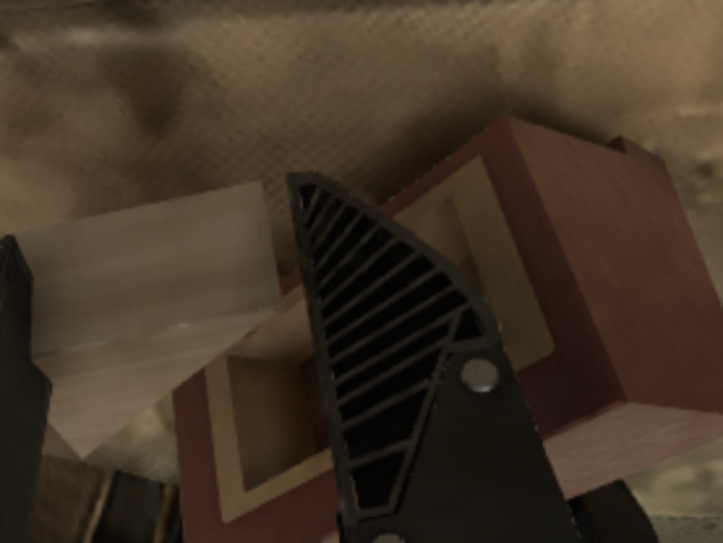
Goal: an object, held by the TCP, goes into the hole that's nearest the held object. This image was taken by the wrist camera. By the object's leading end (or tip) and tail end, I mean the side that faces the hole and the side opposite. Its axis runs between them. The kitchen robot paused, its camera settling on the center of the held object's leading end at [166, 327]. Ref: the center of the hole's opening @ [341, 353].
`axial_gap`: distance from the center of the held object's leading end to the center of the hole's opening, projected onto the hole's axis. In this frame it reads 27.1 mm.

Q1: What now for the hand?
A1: Swing the object's tail end 2° toward the bottom of the picture, pivoting on its leading end. Move the object 20.7 mm to the near side. Then guide it straight in.

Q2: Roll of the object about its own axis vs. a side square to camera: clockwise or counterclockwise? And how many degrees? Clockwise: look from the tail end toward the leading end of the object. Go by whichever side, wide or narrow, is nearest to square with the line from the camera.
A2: counterclockwise, 28°
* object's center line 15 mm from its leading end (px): [99, 315]
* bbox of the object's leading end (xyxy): [81, 180, 283, 460]
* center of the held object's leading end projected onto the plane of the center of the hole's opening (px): [276, 342]
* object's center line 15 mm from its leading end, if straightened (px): [98, 318]
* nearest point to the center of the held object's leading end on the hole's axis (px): [225, 337]
